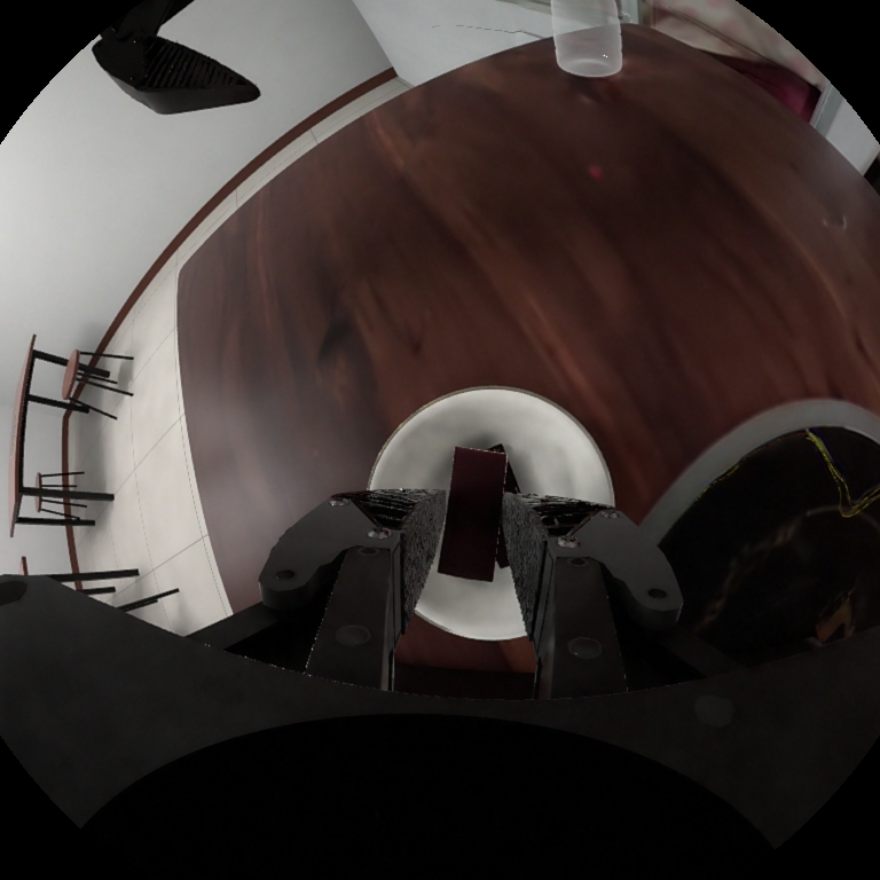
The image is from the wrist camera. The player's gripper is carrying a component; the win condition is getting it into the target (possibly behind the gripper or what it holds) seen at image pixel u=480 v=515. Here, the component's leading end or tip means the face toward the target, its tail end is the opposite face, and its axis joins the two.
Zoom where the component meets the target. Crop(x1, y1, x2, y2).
crop(300, 260, 740, 700)
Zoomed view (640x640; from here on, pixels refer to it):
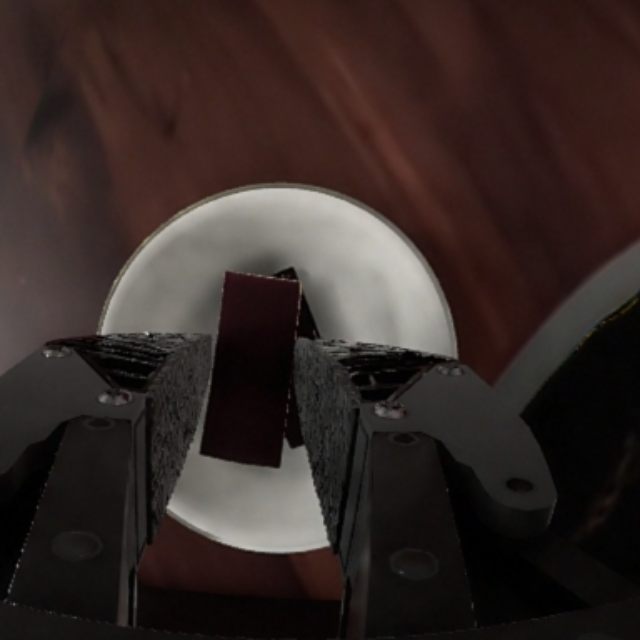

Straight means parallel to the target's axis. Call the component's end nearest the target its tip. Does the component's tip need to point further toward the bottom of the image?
No

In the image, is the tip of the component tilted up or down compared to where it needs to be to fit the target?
down

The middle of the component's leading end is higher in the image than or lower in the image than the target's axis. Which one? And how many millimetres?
Higher, 1.0 mm

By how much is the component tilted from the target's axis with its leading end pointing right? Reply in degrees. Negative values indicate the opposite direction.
-14
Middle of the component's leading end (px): (252, 369)
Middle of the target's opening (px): (262, 370)
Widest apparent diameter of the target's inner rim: 340 px
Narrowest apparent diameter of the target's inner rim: 332 px
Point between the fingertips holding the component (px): (253, 355)
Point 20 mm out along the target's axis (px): (244, 376)
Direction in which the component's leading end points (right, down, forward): [0.08, 0.26, 0.96]
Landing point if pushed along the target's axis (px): (259, 367)
